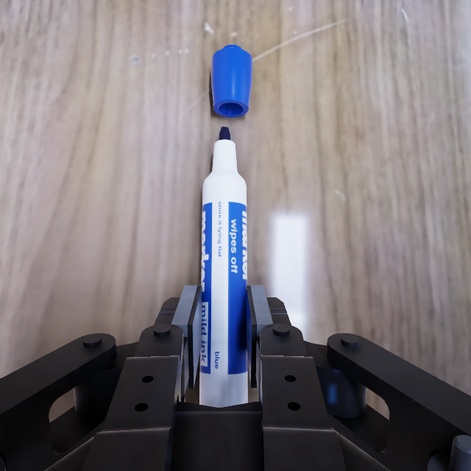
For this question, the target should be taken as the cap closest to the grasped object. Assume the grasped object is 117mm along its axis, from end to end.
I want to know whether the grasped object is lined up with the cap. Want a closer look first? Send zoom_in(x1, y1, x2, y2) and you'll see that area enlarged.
zoom_in(180, 90, 300, 210)
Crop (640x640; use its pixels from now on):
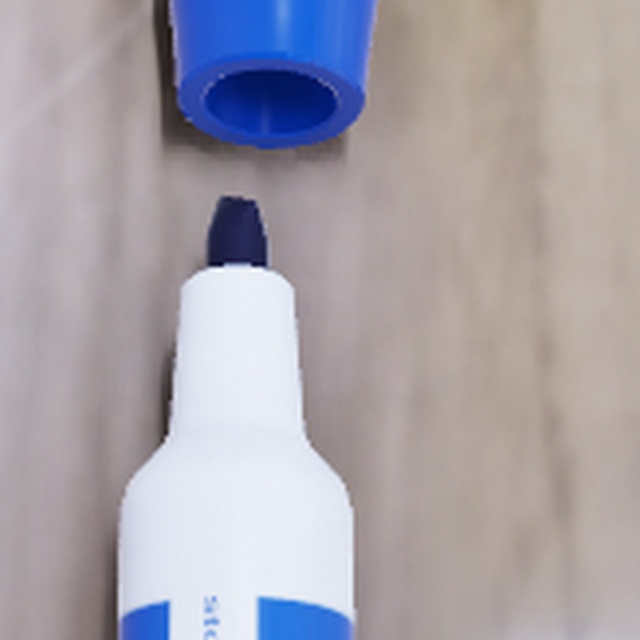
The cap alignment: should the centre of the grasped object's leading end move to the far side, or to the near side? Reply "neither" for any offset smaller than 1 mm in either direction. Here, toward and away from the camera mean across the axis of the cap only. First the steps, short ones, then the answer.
Leading end at [231, 188], cap at [270, 105]
Gap along the axis ≈ 7.5 mm
Pushed straight in, it lands at [233, 102]
Its miss has a component of 1.1 px to the near side
Scale that way ≈ 6.17 px/mm
Offset = 1.1 / 6.17 = 0.2 mm
Final answer: neither
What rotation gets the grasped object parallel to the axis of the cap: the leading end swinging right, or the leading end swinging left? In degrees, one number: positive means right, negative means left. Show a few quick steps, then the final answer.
Leading end at [231, 188]
30 mm back along its center line: [229, 549]
If it were straight, that would be at [221, 548]
The difference has a component of 8.0 px right
At about 12.88 px/mm, that's 8.0 / 12.88 = 0.6 mm
Its back end leans asin(0.6 / 30) = 1° that way, so its leading end points left
Final answer: +1
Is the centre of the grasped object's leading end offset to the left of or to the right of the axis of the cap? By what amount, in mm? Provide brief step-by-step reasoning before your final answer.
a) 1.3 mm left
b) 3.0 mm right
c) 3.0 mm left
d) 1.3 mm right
Leading end at [231, 188], cap at [270, 105]
Gap along the axis ≈ 7.5 mm
Pushed straight in, it lands at [233, 102]
Its miss has a component of 37.3 px left
Scale that way ≈ 12.35 px/mm
Offset = 37.3 / 12.35 = 3.0 mm
Final answer: c
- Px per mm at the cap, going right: 12.3
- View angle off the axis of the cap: 62°
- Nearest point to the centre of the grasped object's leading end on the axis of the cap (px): [268, 191]
